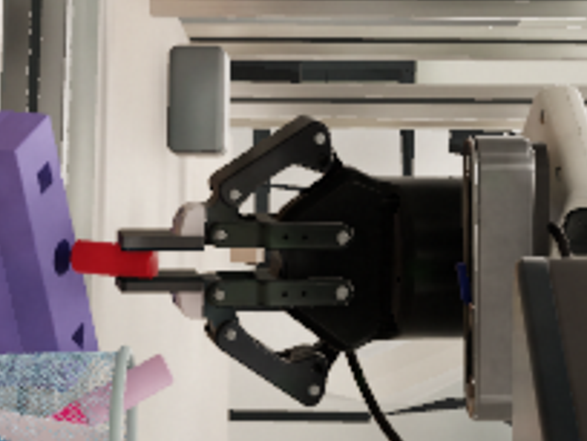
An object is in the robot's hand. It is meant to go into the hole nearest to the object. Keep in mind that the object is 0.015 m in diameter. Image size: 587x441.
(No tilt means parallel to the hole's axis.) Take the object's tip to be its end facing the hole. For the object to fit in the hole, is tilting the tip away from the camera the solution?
Yes
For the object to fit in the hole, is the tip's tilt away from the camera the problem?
No
